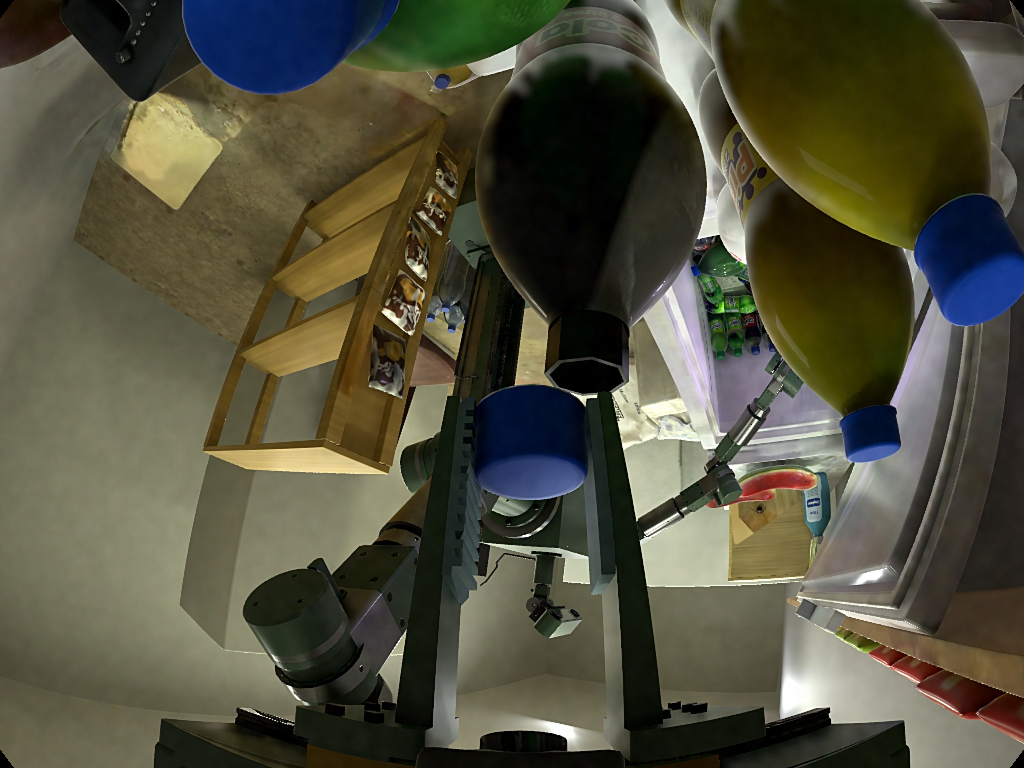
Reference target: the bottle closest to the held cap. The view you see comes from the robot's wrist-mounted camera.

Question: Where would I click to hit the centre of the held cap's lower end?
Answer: (530, 419)
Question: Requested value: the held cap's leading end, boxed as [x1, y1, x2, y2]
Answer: [473, 384, 587, 447]
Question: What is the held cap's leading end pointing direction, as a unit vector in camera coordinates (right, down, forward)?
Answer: [0.01, -0.79, 0.62]
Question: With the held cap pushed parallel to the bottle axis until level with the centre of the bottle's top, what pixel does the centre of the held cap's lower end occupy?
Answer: (535, 370)
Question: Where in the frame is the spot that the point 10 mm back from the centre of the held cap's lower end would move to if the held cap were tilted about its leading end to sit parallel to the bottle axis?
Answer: (526, 454)
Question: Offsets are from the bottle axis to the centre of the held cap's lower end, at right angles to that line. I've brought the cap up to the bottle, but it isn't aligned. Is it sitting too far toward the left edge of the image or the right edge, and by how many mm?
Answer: The left edge, 15.2 mm
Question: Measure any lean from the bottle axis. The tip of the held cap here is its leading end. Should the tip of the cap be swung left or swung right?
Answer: It should be swung right.
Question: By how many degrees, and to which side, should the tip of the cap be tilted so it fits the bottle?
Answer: 7° to the right
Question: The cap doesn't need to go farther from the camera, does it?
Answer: Yes, it does.
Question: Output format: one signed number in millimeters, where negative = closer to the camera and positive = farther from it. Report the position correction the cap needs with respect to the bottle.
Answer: 2.6
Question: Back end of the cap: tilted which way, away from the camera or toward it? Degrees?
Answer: Toward the camera, 12°
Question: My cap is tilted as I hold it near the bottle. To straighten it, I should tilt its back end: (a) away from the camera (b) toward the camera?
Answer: a
